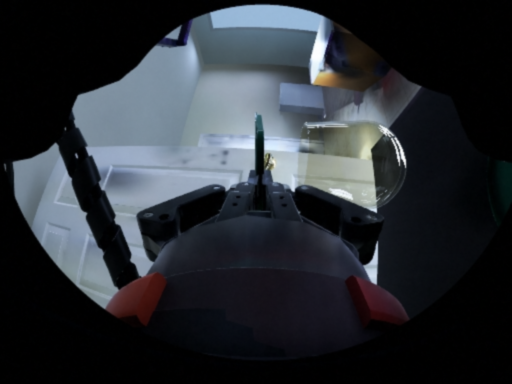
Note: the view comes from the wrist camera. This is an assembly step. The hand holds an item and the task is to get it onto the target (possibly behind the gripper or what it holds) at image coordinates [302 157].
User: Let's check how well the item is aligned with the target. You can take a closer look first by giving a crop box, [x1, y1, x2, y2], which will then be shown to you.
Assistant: [220, 90, 370, 240]
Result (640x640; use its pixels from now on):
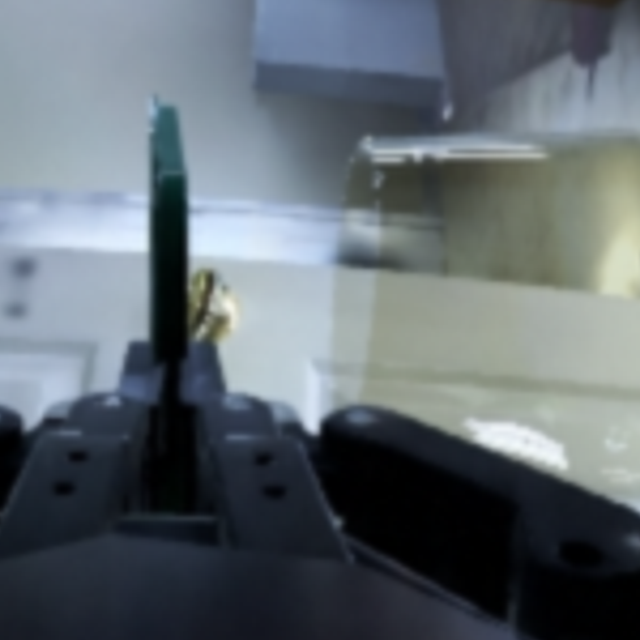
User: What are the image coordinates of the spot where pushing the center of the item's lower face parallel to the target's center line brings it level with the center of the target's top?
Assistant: (352, 330)
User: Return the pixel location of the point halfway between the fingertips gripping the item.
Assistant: (172, 390)
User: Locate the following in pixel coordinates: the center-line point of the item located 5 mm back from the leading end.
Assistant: (157, 318)
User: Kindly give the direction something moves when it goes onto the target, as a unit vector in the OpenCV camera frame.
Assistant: [1.00, 0.07, -0.05]
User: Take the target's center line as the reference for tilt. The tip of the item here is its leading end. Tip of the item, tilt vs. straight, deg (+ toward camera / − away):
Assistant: -4°
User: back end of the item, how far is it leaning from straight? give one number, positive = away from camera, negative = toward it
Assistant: -4°
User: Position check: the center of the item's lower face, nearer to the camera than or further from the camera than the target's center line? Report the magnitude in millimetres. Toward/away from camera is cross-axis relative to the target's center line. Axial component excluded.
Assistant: Can't tell exactly from this view: probably between 23 mm nearer and 6 mm further. I'd look again from closer, or from another side.
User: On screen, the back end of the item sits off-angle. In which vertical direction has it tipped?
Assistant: Down
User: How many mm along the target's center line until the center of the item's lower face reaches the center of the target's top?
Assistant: 39 mm
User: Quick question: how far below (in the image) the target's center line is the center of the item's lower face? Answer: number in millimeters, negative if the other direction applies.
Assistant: 10
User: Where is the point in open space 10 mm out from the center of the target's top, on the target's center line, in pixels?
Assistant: (308, 284)
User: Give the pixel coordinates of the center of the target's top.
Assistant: (351, 287)
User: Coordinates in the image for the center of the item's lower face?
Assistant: (179, 318)
